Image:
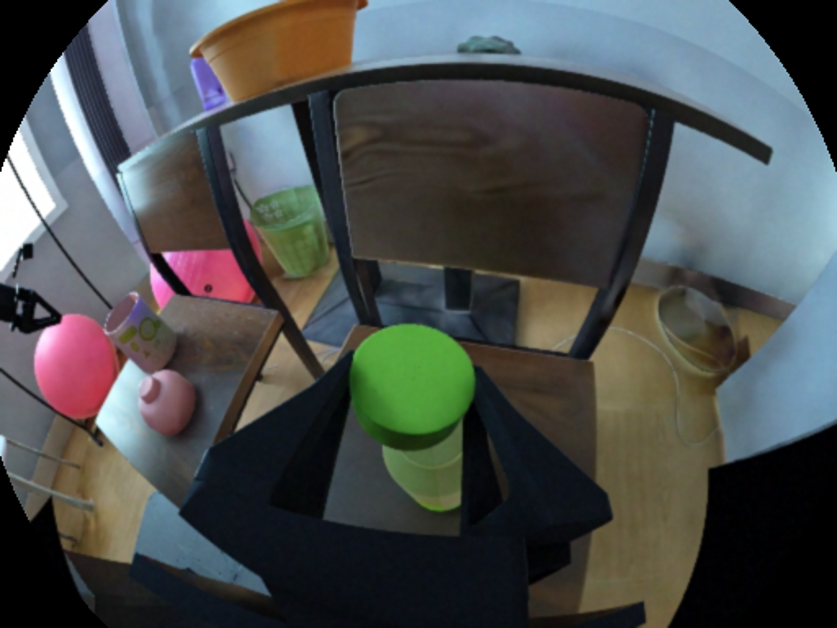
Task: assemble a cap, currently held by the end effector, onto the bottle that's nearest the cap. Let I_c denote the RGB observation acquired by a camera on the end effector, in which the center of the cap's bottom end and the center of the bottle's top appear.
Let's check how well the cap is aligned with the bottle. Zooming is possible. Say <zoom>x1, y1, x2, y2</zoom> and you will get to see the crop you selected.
<zoom>320, 320, 490, 490</zoom>
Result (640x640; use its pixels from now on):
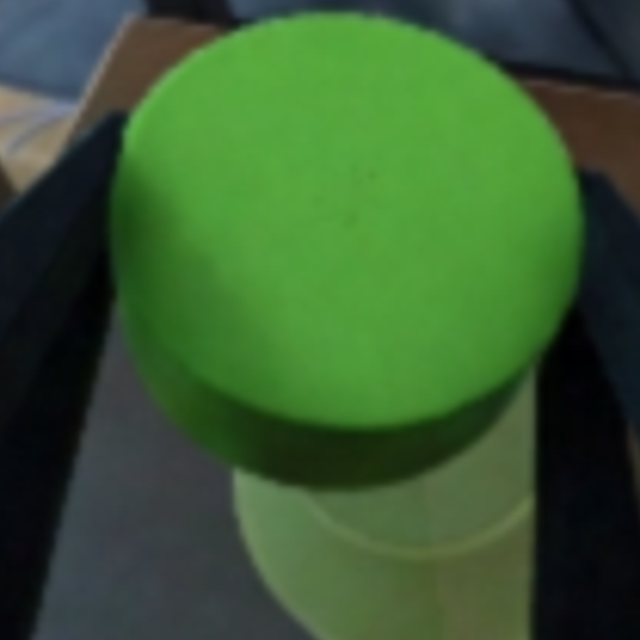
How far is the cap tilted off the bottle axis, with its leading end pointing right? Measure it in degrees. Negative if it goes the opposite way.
-12.1
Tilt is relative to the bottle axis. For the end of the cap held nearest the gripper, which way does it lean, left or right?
right
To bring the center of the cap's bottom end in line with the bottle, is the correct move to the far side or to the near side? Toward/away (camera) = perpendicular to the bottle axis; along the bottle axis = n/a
Near side
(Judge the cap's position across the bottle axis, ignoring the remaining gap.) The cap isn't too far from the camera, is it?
Yes, it is.
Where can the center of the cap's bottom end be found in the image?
(331, 291)
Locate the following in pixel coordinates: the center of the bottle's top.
(418, 407)
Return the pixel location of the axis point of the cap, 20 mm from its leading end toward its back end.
(348, 206)
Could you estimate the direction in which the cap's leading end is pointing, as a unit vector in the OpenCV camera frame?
[-0.11, 0.66, 0.75]
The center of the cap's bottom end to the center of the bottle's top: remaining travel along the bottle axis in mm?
Hard to tell from this far: about 37 to 55 mm. A closer look would help.
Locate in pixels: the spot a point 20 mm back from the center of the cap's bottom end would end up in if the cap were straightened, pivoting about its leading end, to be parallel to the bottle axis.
(306, 211)
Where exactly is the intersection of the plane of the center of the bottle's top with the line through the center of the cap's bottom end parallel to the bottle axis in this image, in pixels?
(365, 401)
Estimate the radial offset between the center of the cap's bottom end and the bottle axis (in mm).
8 mm
